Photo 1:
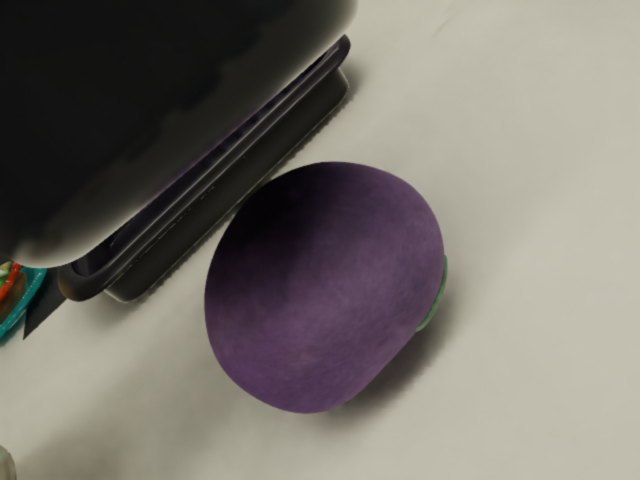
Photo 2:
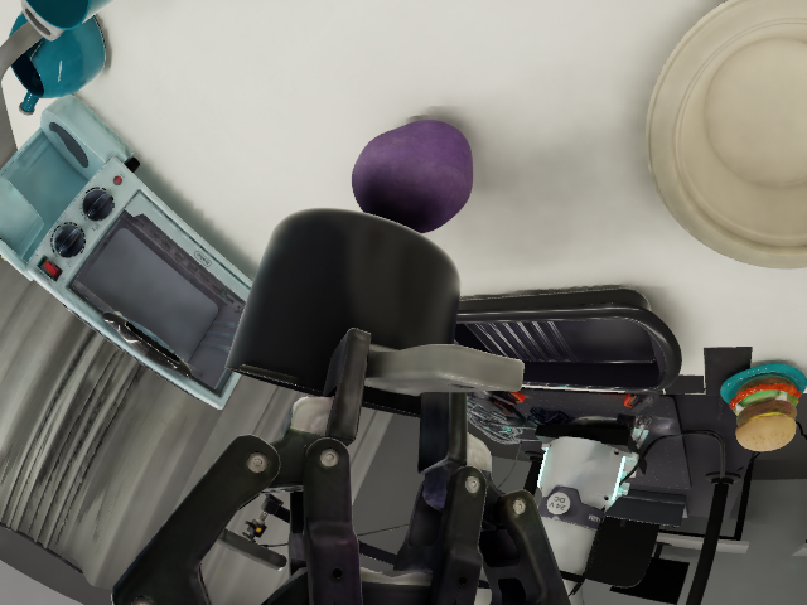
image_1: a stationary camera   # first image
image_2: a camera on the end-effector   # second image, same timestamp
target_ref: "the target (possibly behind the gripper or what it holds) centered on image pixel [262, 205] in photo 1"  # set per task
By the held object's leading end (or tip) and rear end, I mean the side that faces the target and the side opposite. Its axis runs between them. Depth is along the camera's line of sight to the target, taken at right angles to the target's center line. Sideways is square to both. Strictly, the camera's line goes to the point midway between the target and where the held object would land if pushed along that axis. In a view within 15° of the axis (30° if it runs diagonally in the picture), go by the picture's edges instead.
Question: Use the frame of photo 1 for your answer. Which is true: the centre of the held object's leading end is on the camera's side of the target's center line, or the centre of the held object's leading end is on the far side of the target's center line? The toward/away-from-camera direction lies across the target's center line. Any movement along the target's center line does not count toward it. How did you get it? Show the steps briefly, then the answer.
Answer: Photo 1: leading end at (215, 141), target at (262, 205)
Photo 2: leading end at (368, 247), target at (384, 215)
Let g be the gap along the axis, d the offset away from photo 1's camera, and s the offset to the right in photo 1
s ≈ 2.7 mm
In photo 1 it looks 20.5 mm out along the axis: 0.9 g + 0.44 d = 20.5
In photo 2 it looks 1.5 mm across the axis (right is positive): 0.85 d - 0.52 s = 1.5
Solving: g = 21.1 mm, d = 3.4 mm
So: Far side
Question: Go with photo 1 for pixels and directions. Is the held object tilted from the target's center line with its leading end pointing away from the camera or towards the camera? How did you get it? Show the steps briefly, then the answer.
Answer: If it were straight, the held object would be seen about 73° from end-on
It's seen about 89° from end-on
Its rear end leans 89 - 73 = 16° away from the camera, so its leading end points towards the camera
So: Towards
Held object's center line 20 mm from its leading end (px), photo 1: (161, 78)
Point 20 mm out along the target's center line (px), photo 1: (213, 154)
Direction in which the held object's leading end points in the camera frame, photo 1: [0.62, 0.73, 0.29]
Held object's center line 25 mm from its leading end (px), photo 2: (356, 289)
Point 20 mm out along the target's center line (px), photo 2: (369, 241)
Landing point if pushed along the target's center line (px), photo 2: (384, 220)
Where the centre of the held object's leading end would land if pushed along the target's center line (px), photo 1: (265, 195)
